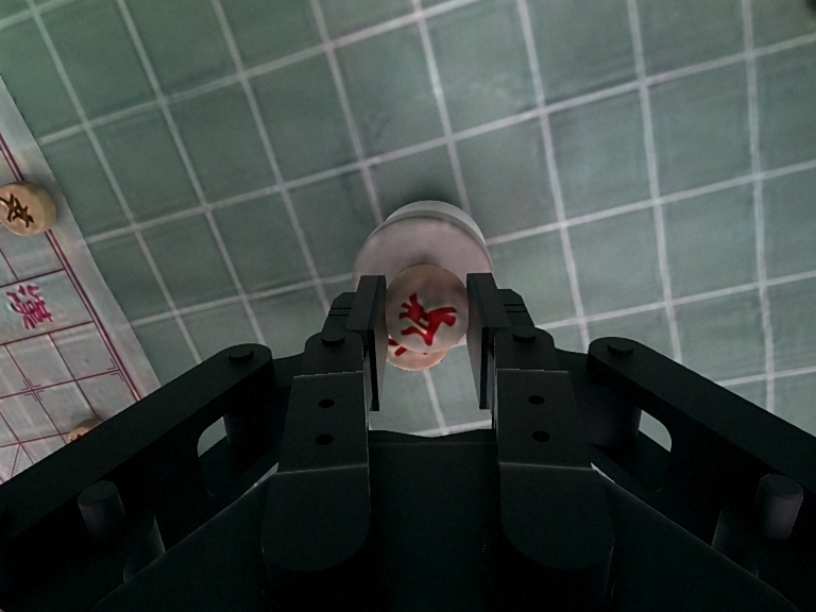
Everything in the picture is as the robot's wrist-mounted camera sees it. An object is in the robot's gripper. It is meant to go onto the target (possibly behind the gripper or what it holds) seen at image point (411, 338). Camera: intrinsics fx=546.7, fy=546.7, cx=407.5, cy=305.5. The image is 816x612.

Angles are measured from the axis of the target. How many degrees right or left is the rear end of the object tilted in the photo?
7° right.
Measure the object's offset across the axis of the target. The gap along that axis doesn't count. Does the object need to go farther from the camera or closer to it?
Farther from the camera, by 15.7 mm.
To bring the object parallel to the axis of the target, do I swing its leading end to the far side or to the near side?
Far side
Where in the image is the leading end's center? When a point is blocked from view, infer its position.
(426, 301)
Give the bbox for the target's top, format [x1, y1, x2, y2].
[372, 302, 450, 372]
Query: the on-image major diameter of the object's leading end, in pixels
84
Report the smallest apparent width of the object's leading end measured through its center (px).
74
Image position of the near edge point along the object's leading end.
(435, 263)
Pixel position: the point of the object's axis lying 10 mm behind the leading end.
(427, 318)
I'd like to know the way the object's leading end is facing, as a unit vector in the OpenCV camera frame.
[0.02, -0.49, 0.87]
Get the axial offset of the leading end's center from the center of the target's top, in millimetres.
5.3
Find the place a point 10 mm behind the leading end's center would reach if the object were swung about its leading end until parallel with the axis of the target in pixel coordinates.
(423, 314)
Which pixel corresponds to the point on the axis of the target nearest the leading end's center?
(409, 345)
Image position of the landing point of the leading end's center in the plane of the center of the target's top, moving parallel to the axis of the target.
(427, 294)
